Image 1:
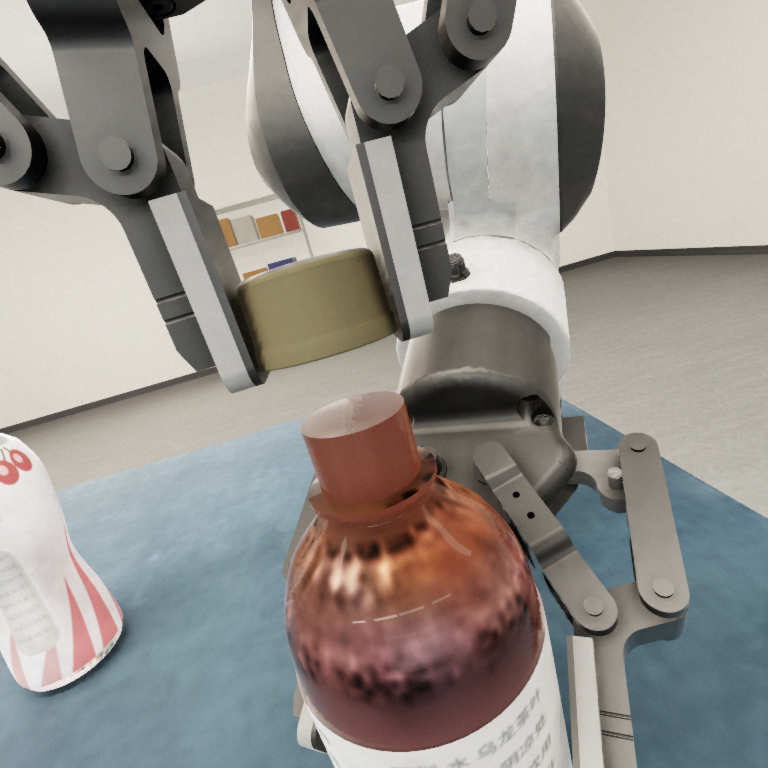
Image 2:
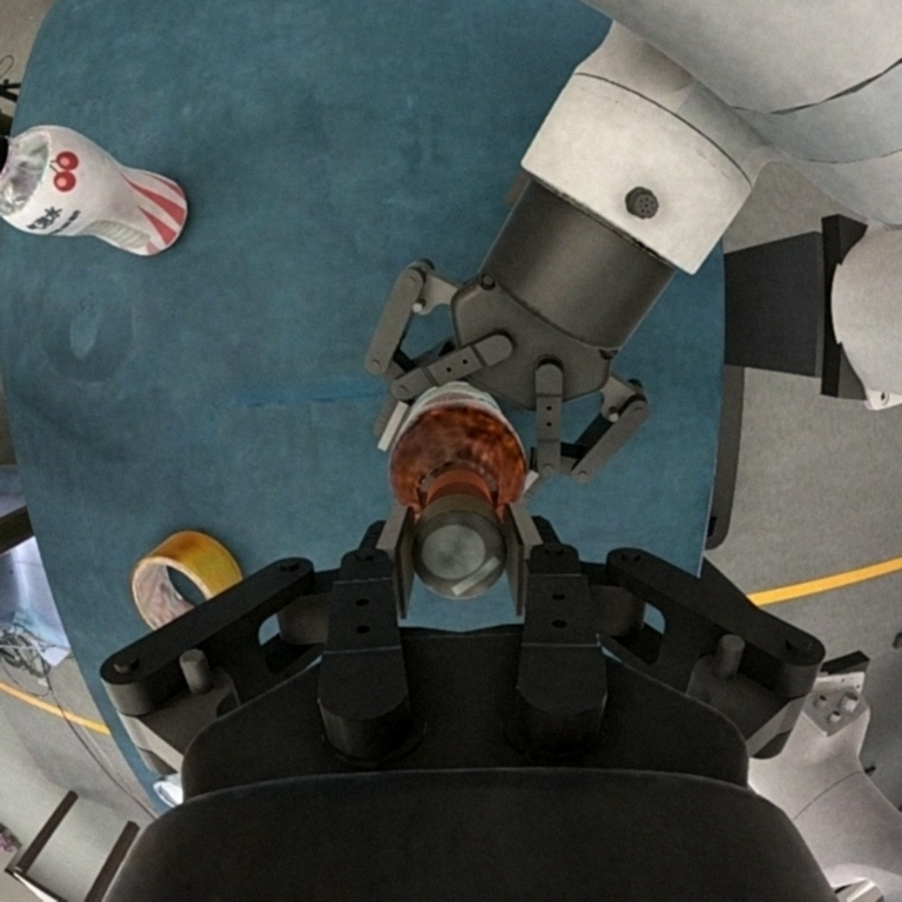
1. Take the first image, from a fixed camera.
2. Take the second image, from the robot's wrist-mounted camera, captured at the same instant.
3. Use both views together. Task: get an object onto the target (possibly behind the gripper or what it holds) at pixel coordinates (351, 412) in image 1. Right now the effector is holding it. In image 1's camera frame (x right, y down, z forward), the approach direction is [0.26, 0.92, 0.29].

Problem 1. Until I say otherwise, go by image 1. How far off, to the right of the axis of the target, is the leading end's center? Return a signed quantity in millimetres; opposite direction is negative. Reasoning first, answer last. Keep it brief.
Leading end at (330, 348), target at (351, 412)
Gap along the axis ≈ 16.4 mm
Pushed straight on, it lands at (350, 416)
Its miss has a component of 2.3 px left
Scale that way ≈ 4.36 px/mm
Offset = 2.3 / 4.36 = 0.5 mm
=> -0.5
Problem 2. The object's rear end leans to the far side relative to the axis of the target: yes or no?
Yes
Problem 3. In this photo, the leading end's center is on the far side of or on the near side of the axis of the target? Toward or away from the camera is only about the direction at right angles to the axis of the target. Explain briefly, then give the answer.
Image 1: leading end at (330, 348), target at (351, 412)
Image 2: leading end at (459, 538), target at (459, 514)
Let g be the gap along the axis, d the offset away from image 1's camera, and s the offset to the right in image 1
s ≈ -0.5 mm
In image 1 it looks 14.6 mm out along the axis: 0.94 g + 0.33 d = 14.6
In image 2 it looks 8.2 mm out along the axis: 0.36 g - 0.93 d = 8.2
Solving: g = 16.4 mm, d = -2.5 mm
=> Near side
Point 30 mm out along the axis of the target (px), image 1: (313, 285)
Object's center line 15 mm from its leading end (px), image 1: (308, 280)
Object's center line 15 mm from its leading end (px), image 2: (459, 553)
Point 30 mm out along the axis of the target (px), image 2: (461, 548)
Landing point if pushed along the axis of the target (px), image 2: (458, 520)
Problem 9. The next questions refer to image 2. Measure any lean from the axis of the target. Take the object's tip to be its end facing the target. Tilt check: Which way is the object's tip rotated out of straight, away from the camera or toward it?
The tip is rotated 5° away from the camera.
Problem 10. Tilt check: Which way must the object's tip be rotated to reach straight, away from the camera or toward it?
The tip must be rotated 5° toward the camera.
